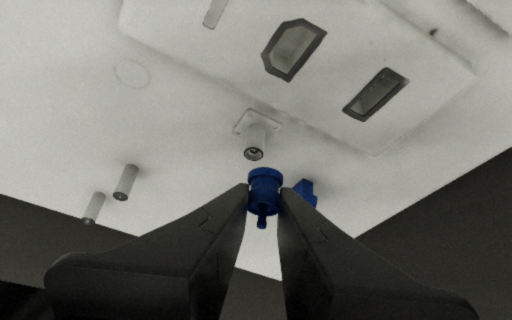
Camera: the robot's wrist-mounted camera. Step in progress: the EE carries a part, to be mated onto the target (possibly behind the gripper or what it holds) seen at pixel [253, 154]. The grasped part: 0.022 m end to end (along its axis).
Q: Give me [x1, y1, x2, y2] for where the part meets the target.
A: [210, 120, 340, 250]
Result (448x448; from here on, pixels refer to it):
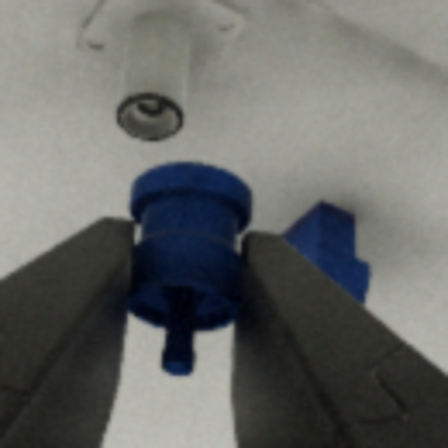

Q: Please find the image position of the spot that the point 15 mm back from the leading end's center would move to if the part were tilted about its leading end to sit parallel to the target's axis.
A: [183, 297]

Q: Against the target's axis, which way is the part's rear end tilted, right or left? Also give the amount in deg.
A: 0°

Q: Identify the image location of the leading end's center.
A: [192, 191]

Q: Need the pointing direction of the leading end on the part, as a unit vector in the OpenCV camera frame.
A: [0.09, -0.85, 0.52]

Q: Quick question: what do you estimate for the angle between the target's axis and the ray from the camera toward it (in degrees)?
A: 48

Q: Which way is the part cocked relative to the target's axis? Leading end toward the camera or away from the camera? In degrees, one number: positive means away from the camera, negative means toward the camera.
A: -10

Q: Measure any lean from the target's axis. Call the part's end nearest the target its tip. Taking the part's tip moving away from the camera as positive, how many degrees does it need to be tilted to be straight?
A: 10°

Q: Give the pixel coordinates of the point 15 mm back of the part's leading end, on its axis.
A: [181, 309]

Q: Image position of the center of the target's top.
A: [149, 120]

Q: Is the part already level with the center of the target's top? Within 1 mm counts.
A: No

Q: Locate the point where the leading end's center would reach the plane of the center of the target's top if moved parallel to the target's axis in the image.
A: [197, 127]

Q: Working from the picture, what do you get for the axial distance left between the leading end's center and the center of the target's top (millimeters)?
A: 10.1

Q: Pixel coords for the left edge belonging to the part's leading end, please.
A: [131, 185]

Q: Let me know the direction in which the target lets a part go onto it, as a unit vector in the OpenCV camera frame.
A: [0.08, -0.75, 0.66]
